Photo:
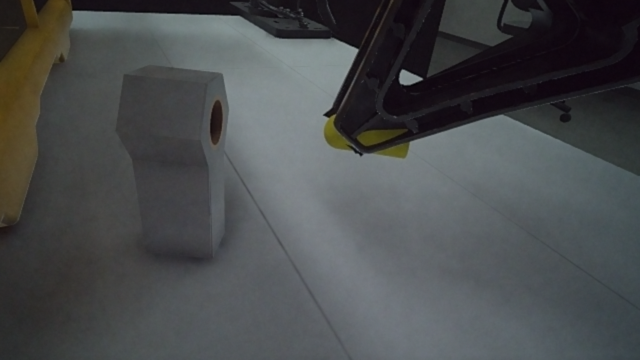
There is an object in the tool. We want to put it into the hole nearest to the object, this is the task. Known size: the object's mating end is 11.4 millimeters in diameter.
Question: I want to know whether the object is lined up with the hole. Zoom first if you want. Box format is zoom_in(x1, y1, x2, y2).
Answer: zoom_in(130, 0, 430, 300)
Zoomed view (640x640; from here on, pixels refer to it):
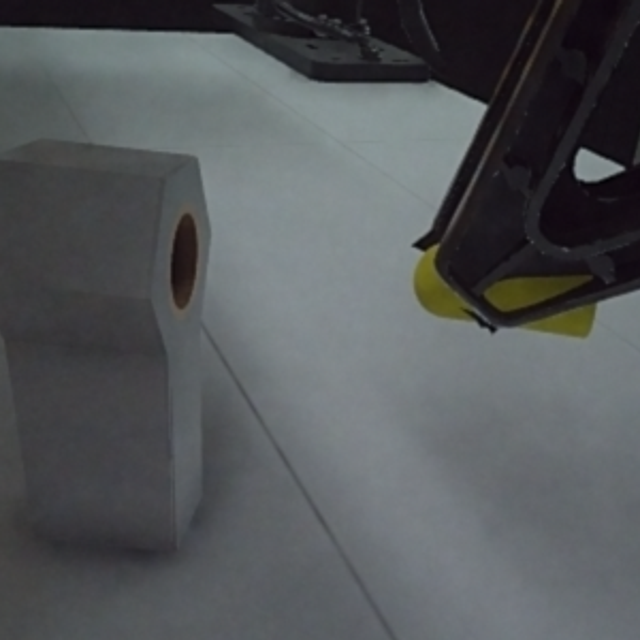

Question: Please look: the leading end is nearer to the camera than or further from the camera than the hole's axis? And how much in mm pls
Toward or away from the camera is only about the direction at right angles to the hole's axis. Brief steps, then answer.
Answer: Leading end at (413,277), hole at (184,261)
Gap along the axis ≈ 29.2 mm
Pushed straight in, it lands at (204,255)
Its miss has a component of 18.8 px further from the camera
Scale that way ≈ 1.96 px/mm
Offset = 18.8 / 1.96 = 9.6 mm
Answer: 9.6 mm further

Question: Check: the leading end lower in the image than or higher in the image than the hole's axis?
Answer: Higher

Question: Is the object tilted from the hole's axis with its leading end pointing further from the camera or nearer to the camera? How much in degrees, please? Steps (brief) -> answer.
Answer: Leading end at (413,277)
20 mm back along its center line: (557,290)
If it were straight, that would be at (555,293)
The difference has a component of 2.8 px nearer to the camera
At about 1.41 px/mm, that's 2.8 / 1.41 = 2.0 mm
Its tail end leans asin(2.0 / 20) = 6° that way, so its leading end points further from the camera
Answer: 6 degrees further
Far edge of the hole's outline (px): (197,262)
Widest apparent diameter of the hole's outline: 97 px
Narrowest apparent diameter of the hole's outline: 26 px
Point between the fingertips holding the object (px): (463,277)
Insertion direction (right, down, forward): [-0.99, -0.11, -0.02]
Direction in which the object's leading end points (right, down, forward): [-0.99, -0.09, 0.08]
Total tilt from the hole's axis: 6 degrees
